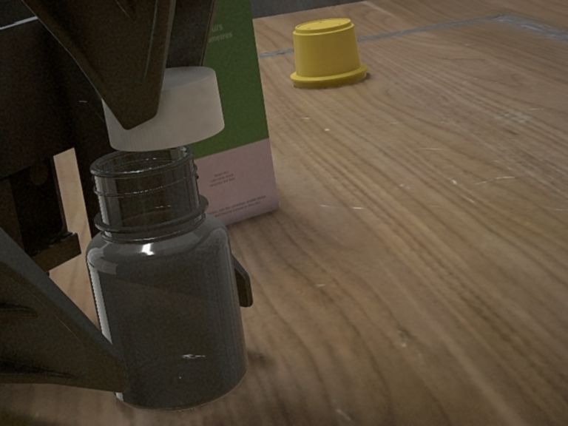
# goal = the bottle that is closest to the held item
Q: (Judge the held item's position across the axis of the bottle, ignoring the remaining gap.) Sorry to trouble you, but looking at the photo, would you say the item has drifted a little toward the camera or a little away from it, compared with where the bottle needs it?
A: away
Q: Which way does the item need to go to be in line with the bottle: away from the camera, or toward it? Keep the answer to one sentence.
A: It needs to go toward the camera.
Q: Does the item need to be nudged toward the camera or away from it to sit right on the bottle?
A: Toward it
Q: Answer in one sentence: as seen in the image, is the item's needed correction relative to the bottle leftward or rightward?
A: Its needed correction is leftward.
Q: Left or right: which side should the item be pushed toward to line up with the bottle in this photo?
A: left
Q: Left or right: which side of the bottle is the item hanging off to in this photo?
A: right
